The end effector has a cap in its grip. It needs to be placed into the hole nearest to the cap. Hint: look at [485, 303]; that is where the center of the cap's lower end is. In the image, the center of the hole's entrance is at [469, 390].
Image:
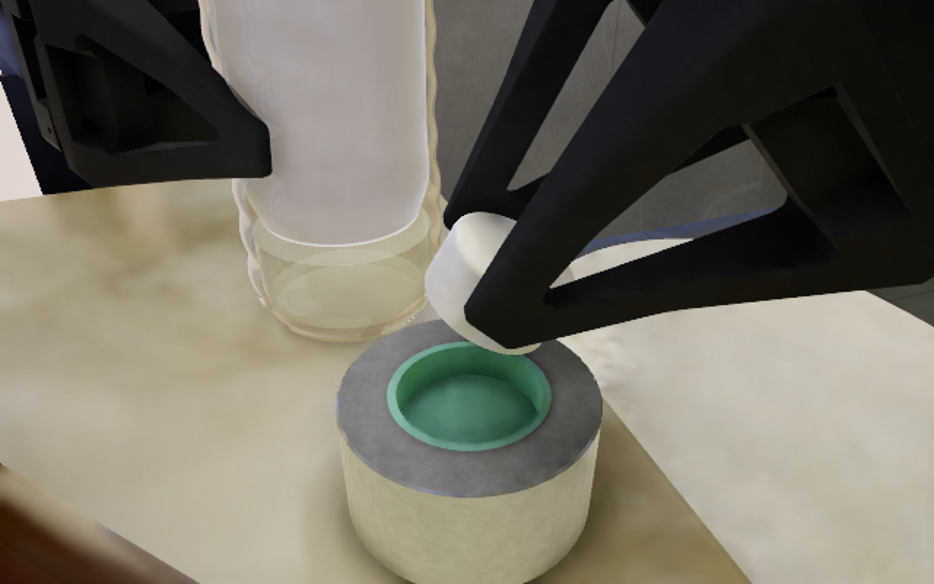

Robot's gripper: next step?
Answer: Tilt the cap's upper end 26° left and 5° away from the camera, pivoting on its leading end. Move the cap 3.6 mm left and 10.9 mm toward the camera. Then push it straight in.
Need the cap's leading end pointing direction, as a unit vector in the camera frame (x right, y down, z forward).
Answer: [-0.44, 0.71, 0.55]
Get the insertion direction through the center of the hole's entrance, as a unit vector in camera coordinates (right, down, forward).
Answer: [0.00, 0.84, 0.54]
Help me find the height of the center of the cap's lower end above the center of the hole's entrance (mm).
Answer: 16.3
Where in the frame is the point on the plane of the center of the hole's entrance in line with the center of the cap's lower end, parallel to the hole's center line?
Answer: [484, 360]
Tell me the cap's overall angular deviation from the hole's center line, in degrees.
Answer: 27
